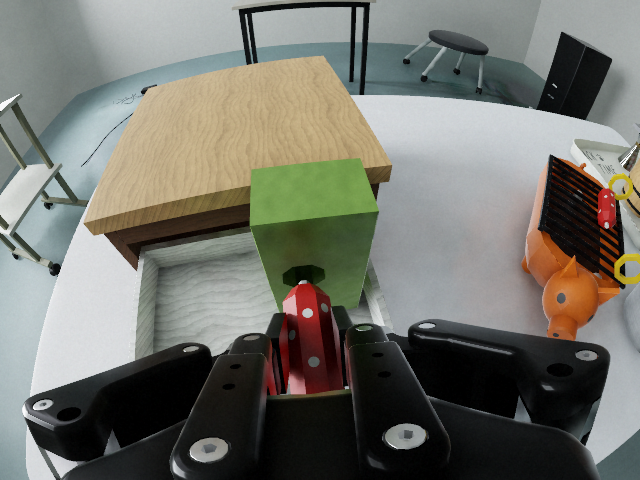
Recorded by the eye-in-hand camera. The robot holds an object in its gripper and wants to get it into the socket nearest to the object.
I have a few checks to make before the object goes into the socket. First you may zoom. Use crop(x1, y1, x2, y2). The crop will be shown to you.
crop(180, 230, 420, 470)
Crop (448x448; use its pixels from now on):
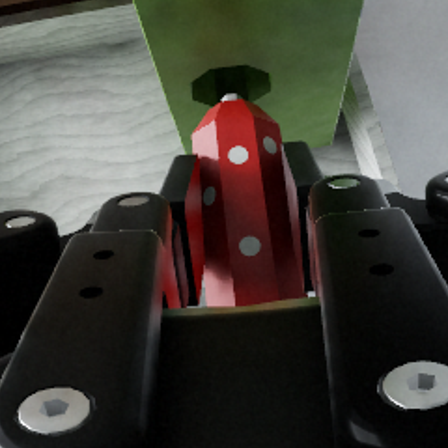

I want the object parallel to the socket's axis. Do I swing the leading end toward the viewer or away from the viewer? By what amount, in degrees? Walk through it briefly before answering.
If it were straight, the object would be seen about 62° from end-on
It's seen about 59° from end-on
Its back end leans 62 - 59 = 3° toward the viewer, so its leading end points away from the viewer
So: Toward, 3 degrees
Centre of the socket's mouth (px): (231, 87)
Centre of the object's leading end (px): (231, 98)
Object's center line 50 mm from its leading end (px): (255, 282)
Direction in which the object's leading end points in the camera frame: [-0.13, -0.77, 0.62]

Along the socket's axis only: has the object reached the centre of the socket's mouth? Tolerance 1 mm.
No
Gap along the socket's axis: 5.1 mm
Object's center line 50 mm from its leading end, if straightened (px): (255, 284)
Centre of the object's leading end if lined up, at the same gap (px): (233, 103)
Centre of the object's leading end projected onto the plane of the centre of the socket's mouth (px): (229, 81)
